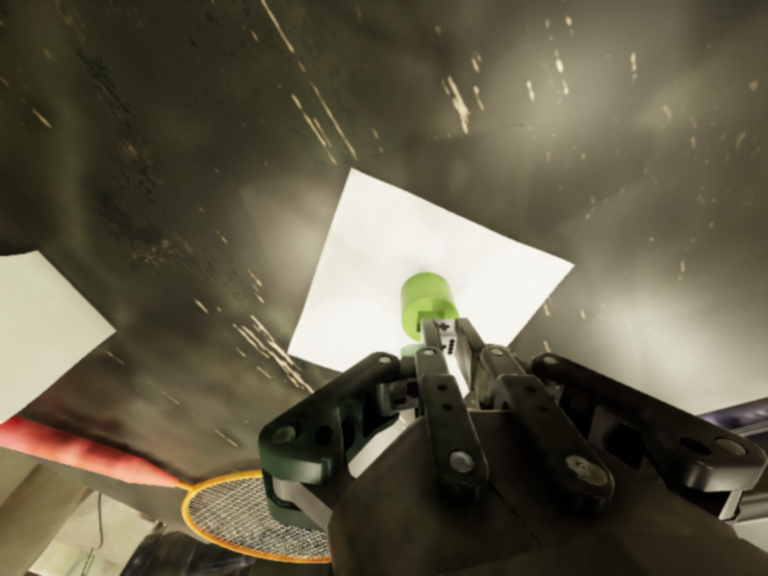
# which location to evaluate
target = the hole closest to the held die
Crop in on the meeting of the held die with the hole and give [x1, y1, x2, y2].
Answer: [400, 270, 500, 370]
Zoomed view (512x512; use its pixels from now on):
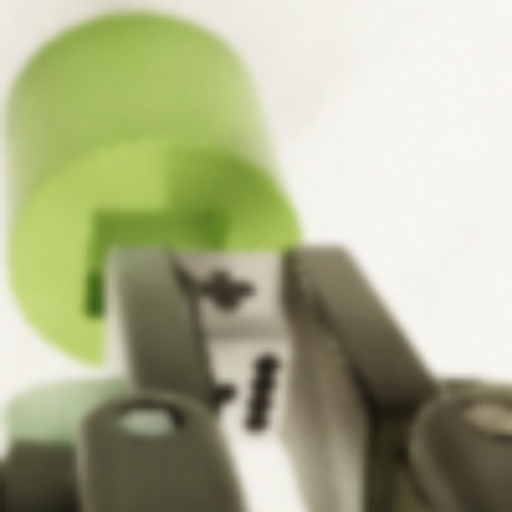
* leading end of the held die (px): [204, 302]
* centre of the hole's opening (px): [155, 265]
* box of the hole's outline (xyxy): [82, 208, 231, 321]
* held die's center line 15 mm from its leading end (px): [225, 389]
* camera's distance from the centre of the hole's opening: 19.6 cm
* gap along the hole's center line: 14.2 mm
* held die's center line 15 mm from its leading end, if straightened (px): [223, 389]
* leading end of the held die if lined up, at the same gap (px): [168, 339]
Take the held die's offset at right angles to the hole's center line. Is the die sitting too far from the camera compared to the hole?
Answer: No
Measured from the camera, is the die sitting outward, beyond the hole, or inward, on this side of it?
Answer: Inward
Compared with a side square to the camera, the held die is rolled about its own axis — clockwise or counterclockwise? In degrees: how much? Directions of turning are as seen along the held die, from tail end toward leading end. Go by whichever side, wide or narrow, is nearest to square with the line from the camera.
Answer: clockwise, 17°
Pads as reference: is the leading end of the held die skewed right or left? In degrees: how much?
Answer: left, 1°
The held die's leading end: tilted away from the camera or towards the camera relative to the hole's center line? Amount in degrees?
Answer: 0°
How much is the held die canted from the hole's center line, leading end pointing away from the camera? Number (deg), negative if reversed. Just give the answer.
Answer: 0
